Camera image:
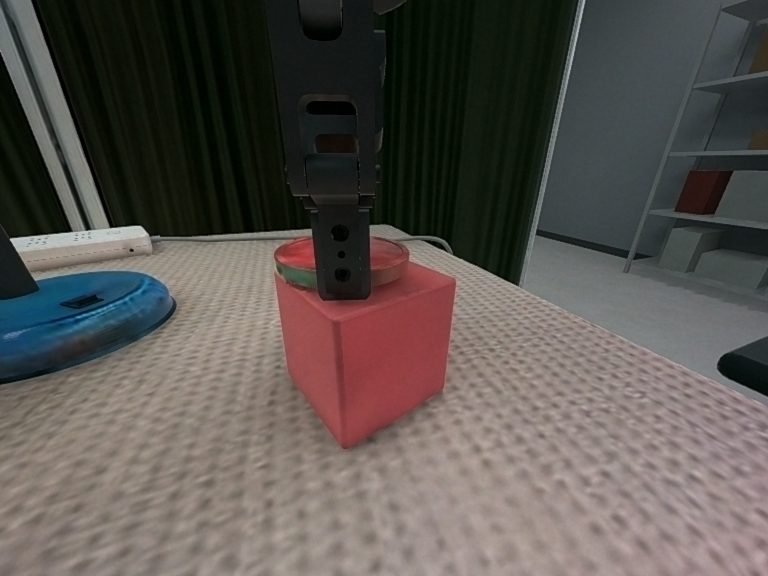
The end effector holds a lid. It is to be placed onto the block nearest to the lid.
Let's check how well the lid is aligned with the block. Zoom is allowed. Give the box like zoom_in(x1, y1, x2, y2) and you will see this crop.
zoom_in(200, 120, 520, 440)
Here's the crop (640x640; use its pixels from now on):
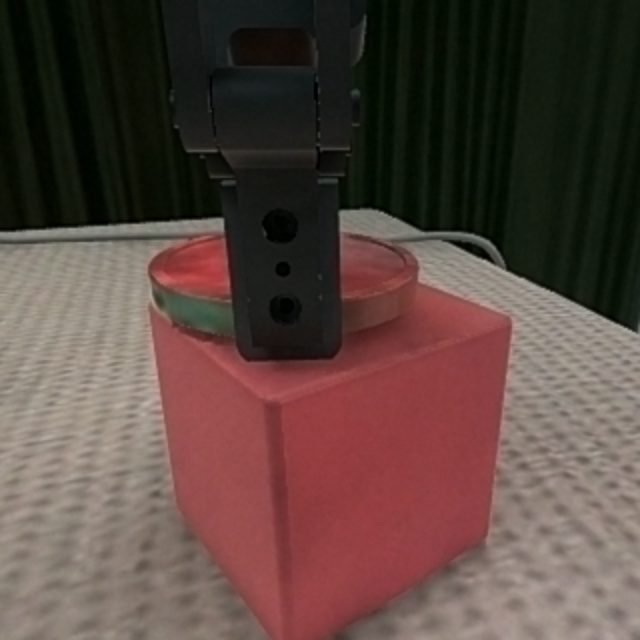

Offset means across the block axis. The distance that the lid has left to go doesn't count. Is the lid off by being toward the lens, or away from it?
Away from the lens, 8.6 mm.

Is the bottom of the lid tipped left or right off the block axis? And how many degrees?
left, 1°
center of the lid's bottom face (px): (288, 288)
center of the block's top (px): (324, 305)
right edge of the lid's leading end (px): (415, 286)
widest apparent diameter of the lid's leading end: 265 px
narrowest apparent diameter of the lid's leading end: 85 px
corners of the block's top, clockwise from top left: (139, 297), (354, 255), (520, 314), (268, 398)
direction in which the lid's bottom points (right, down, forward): [-0.03, 0.92, 0.39]
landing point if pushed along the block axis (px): (288, 295)
